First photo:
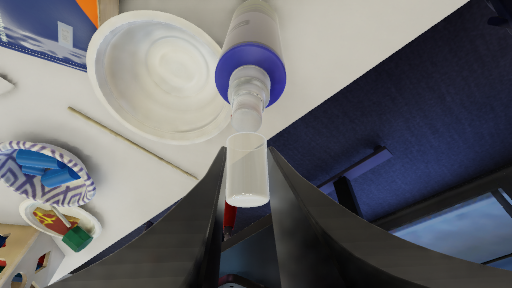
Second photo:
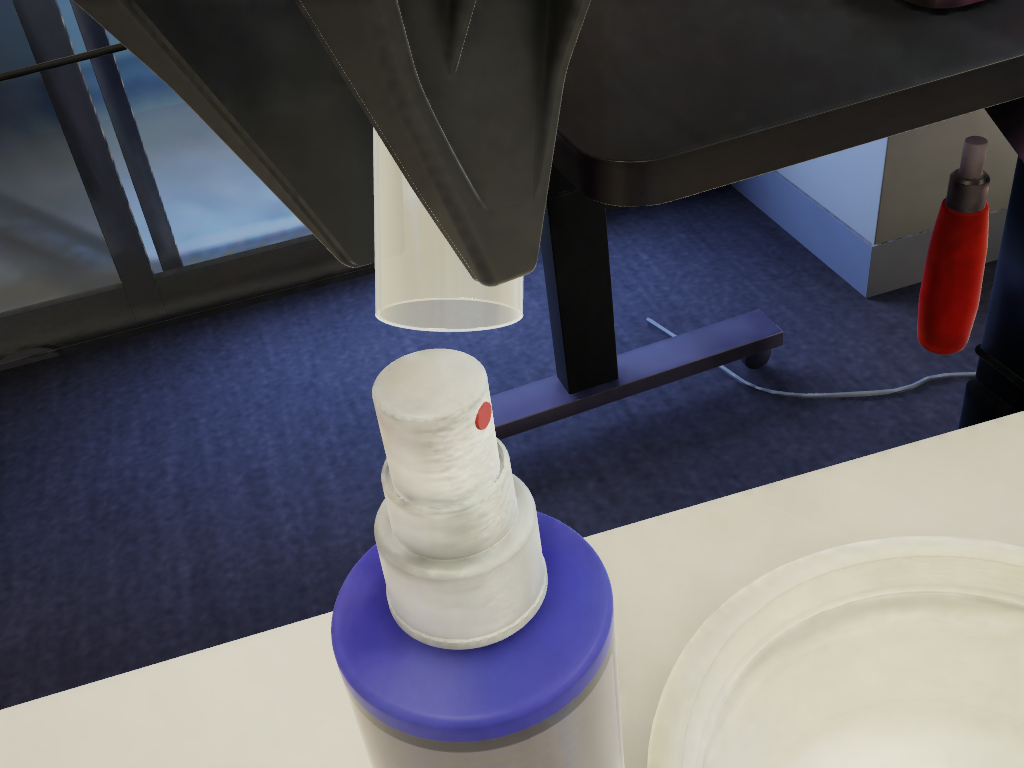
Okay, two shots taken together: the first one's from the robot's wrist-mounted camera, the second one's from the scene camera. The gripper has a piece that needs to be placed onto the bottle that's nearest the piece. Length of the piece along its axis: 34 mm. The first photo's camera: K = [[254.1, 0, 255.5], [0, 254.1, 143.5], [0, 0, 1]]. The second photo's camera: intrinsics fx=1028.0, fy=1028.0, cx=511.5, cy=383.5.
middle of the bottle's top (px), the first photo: (246, 122)
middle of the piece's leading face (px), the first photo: (246, 141)
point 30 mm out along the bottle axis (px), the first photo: (243, 160)
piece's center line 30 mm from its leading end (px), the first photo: (247, 194)
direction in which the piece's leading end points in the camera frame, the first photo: [-0.03, -0.88, 0.47]
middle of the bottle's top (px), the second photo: (428, 380)
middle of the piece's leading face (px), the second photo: (449, 314)
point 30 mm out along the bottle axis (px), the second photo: (392, 199)
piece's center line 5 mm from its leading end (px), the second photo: (449, 281)
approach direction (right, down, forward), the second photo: [0.11, 0.79, 0.61]
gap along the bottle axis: 6 mm
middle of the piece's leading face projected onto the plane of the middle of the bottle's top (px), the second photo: (455, 347)
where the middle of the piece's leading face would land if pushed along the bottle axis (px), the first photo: (247, 135)
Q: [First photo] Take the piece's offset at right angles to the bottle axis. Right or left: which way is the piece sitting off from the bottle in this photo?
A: right
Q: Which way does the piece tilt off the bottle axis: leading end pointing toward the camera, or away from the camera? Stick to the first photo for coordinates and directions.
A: toward
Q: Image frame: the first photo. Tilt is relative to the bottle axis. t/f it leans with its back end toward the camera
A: false
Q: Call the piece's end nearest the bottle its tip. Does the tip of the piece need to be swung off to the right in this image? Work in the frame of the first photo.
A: Yes.
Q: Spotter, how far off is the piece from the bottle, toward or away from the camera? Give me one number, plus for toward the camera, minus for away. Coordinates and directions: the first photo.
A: -8 mm
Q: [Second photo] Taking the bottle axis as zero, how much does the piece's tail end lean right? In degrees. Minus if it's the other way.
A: 10
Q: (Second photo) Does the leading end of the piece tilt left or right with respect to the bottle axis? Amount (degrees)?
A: left, 10°
